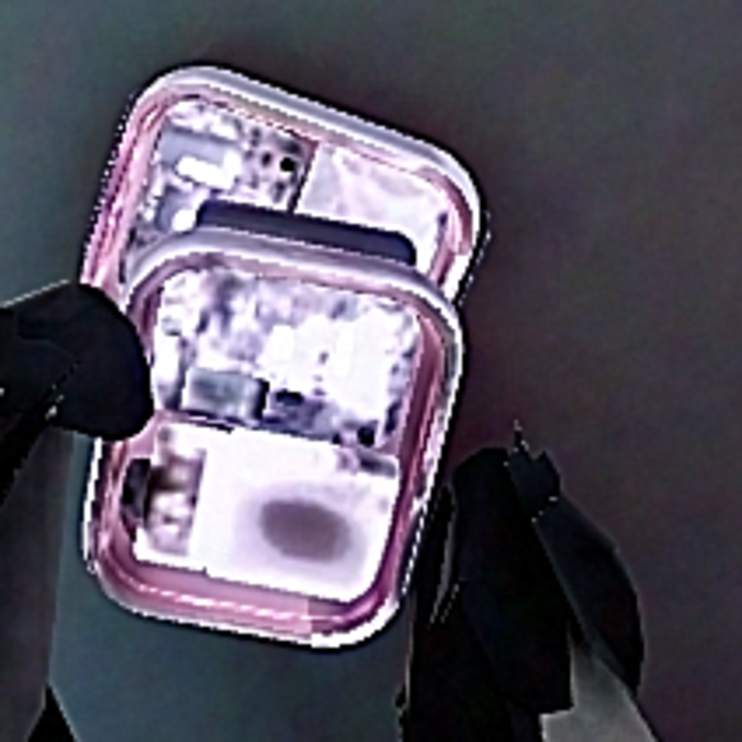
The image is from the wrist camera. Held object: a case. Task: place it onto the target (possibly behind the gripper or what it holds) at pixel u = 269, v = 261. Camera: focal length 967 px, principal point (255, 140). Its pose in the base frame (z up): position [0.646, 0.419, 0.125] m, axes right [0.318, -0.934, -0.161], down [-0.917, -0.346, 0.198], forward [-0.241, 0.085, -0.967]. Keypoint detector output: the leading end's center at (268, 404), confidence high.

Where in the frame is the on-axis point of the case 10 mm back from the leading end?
(267, 446)
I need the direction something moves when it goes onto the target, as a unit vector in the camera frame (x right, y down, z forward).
[0.16, -0.20, 0.97]
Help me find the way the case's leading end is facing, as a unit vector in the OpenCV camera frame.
[0.02, -0.21, 0.98]
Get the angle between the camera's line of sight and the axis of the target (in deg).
20°
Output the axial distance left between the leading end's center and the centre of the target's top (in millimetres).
4.0 mm
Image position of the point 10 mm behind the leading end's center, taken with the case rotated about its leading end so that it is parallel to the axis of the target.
(255, 445)
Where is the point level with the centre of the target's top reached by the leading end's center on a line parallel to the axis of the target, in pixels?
(272, 389)
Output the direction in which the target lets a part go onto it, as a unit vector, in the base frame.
[0.00, 0.00, -1.00]
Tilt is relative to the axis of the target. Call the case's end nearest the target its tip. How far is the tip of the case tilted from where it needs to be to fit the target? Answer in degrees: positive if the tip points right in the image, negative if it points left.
-8°
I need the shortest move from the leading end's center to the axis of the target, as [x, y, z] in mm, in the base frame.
[15.8, 5.9, 0.0]
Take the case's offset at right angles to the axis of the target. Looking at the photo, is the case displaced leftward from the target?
No
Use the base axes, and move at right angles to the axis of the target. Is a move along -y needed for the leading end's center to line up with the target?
No
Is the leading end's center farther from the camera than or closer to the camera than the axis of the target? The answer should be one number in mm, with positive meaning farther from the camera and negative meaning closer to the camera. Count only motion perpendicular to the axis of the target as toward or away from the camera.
+15.8
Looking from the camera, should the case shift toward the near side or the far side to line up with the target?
Near side
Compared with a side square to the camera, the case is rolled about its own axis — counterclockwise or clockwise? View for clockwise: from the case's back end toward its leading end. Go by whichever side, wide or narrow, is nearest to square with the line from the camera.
Clockwise
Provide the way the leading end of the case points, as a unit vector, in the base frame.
[-0.04, 0.14, -0.99]
